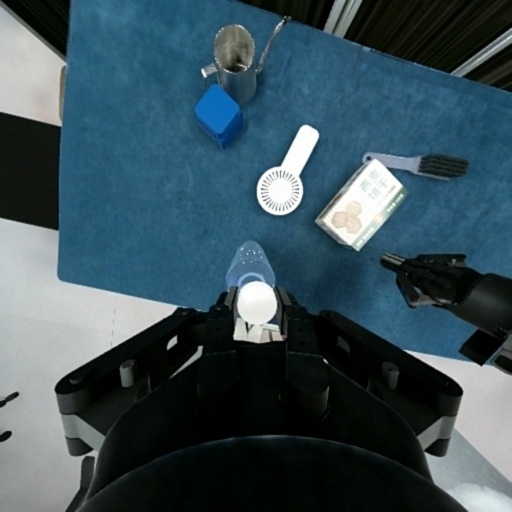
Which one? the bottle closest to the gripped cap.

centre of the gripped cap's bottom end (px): [256, 299]
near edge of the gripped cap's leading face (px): [255, 281]

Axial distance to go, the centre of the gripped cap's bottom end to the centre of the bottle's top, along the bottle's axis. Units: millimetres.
Unclear from this far: about 36 to 57 mm. A closer look would help.

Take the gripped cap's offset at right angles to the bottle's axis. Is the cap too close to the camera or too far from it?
Too close

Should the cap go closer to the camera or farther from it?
Farther
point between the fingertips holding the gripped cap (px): [256, 300]
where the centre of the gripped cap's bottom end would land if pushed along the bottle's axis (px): [255, 282]
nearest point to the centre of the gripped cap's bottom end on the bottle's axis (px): [252, 304]
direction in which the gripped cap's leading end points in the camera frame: [-0.02, -0.09, 1.00]
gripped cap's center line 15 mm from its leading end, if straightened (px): [257, 308]
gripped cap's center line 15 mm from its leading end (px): [257, 306]
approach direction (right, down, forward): [-0.03, -0.19, 0.98]
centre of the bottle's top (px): [251, 287]

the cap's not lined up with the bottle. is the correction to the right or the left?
to the left

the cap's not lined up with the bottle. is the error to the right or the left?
to the right
